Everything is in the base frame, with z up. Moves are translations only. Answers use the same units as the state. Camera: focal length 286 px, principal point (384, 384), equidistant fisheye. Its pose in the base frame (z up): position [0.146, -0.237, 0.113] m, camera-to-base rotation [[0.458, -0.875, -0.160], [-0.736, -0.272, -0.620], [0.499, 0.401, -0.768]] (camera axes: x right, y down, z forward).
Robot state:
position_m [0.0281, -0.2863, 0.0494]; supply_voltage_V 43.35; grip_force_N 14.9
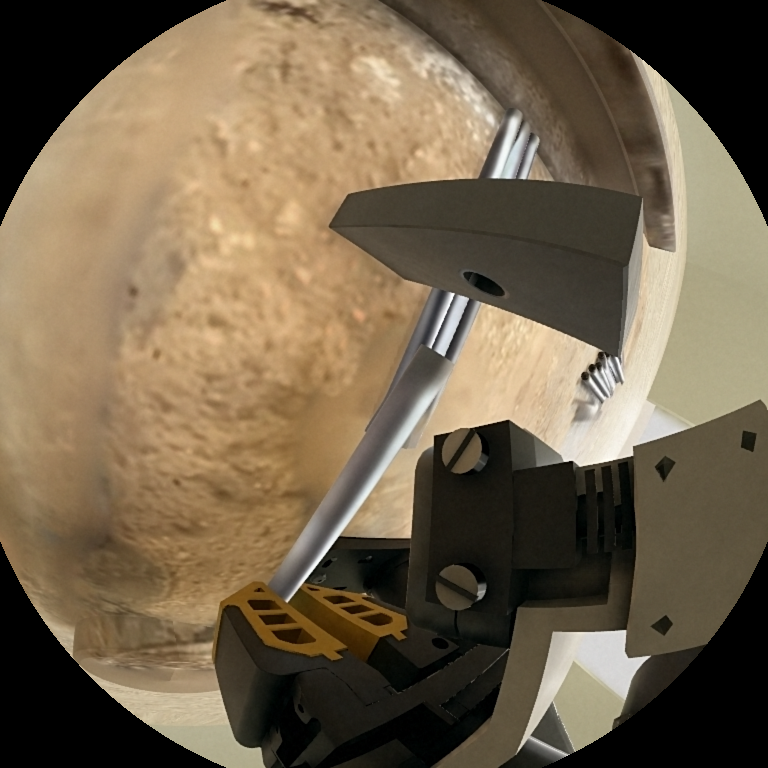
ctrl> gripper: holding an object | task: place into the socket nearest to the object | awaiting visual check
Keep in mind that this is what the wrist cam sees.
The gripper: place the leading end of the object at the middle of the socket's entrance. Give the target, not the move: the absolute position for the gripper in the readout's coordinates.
[0.0531, -0.2885, 0.0507]
